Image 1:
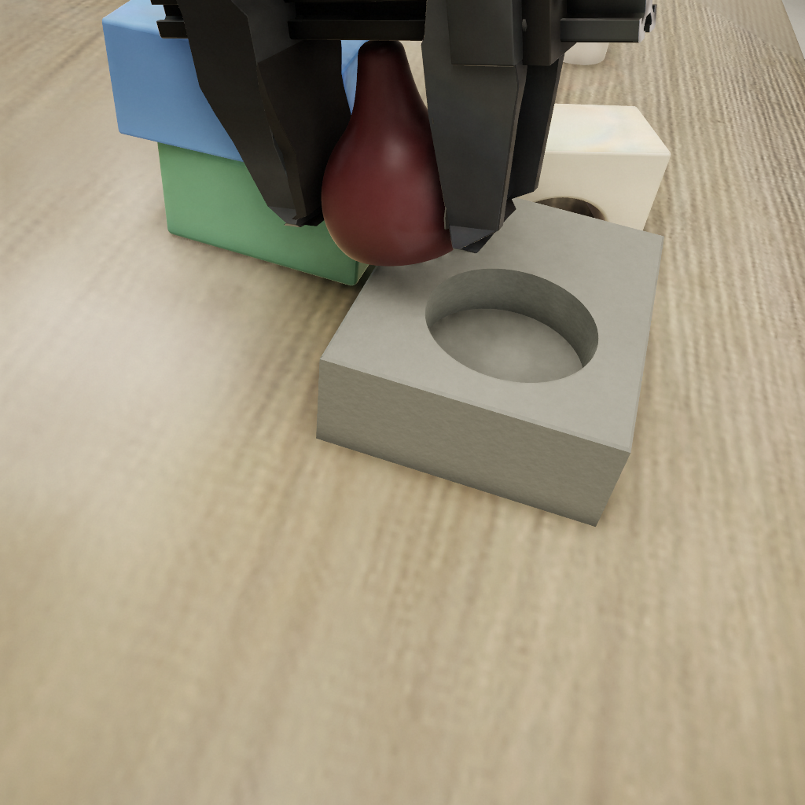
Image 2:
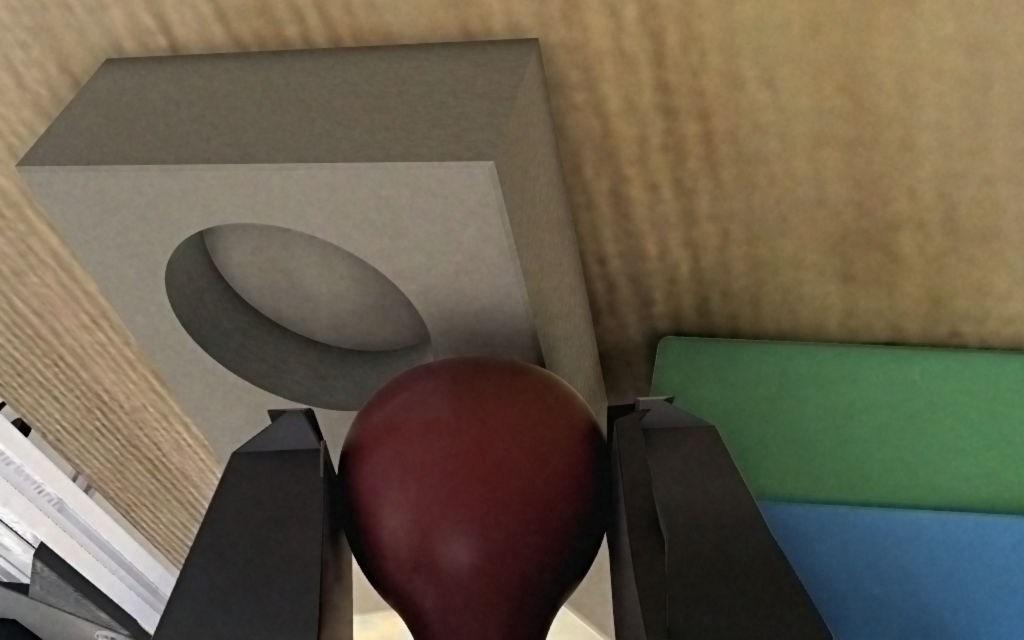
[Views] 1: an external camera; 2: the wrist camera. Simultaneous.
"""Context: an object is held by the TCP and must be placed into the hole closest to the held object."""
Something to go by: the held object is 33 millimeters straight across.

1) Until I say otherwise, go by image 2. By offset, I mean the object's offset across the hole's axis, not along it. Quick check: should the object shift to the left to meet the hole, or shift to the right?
It should shift to the left.

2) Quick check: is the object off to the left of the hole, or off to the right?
It's off to the right.

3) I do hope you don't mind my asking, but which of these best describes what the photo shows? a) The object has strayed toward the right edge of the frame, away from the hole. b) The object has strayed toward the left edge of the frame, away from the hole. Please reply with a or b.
a

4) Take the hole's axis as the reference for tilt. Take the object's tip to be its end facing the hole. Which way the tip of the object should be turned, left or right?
It should be turned to the right.

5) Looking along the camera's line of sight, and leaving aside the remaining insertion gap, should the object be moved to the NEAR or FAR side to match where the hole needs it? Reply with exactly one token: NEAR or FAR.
FAR
